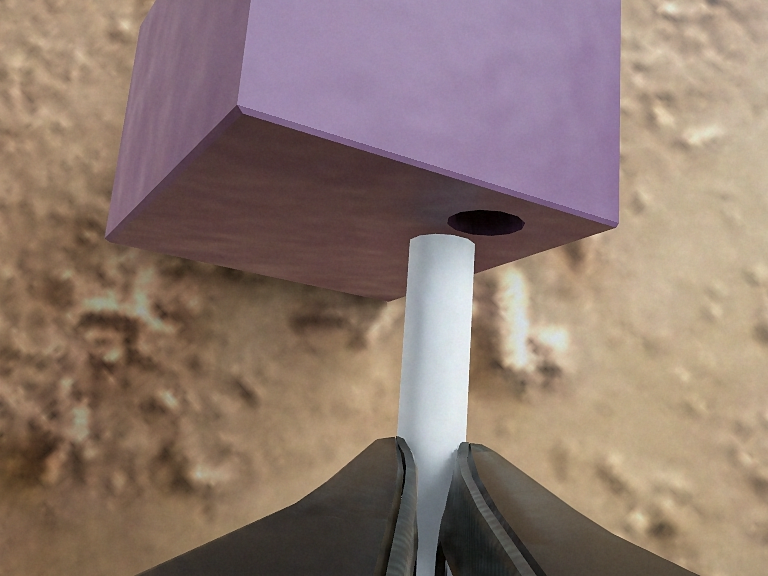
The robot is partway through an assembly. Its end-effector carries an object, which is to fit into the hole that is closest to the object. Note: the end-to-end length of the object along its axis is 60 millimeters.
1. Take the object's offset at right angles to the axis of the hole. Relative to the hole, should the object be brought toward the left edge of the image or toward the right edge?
It should be brought toward the right edge.
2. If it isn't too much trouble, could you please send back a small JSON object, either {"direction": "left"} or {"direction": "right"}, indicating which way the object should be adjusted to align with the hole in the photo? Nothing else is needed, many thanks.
{"direction": "right"}
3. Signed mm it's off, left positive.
5.1 mm
